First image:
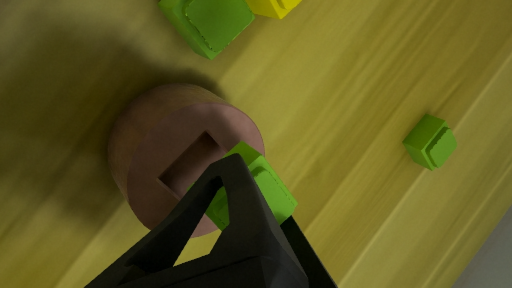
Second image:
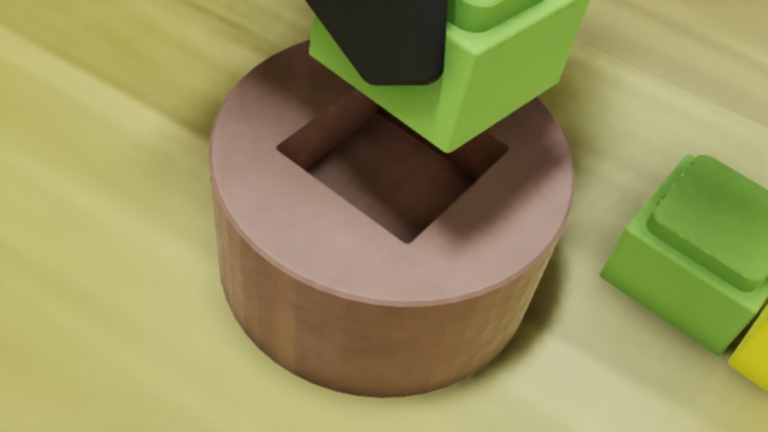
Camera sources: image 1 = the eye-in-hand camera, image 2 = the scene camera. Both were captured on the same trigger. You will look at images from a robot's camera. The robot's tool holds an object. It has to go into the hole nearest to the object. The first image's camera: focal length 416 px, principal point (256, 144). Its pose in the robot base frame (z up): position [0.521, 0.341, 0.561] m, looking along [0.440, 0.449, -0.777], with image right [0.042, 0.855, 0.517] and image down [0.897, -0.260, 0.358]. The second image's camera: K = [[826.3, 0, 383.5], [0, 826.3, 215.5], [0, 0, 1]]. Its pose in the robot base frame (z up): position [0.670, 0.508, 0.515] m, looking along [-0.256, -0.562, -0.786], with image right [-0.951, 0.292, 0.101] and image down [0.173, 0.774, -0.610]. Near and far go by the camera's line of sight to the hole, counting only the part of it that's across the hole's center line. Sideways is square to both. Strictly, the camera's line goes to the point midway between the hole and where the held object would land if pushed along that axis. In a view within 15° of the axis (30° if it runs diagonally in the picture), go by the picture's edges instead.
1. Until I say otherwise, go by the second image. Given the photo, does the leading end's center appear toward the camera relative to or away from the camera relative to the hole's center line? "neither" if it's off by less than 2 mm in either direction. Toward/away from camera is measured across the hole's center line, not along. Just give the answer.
Toward
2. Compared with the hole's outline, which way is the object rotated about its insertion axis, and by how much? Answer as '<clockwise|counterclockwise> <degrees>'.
clockwise 4
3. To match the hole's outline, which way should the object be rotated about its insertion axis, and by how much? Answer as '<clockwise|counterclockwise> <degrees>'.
counterclockwise 4
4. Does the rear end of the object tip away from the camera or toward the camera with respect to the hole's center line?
Away
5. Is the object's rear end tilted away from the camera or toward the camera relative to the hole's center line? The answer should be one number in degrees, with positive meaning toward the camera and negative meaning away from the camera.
-6
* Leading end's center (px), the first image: (234, 188)
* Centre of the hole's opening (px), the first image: (202, 174)
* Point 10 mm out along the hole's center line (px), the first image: (211, 183)
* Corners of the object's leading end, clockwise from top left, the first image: (185, 189), (242, 139), (277, 187), (226, 233)
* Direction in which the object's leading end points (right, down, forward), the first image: [-0.44, -0.30, 0.85]
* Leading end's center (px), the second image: (435, 68)
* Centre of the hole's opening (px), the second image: (394, 148)
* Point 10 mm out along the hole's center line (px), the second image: (400, 112)
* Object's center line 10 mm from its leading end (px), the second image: (448, 19)
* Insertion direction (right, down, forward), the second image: [-0.10, 0.61, 0.79]
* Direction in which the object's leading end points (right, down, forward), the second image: [-0.16, 0.68, 0.71]
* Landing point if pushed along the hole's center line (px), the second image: (417, 162)
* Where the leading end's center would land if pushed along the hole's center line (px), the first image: (210, 166)
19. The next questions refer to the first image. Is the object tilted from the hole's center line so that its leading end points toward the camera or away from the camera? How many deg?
7 degrees away
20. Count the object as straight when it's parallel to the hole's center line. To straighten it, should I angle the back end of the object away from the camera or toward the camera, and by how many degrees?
Away from the camera, 7 degrees
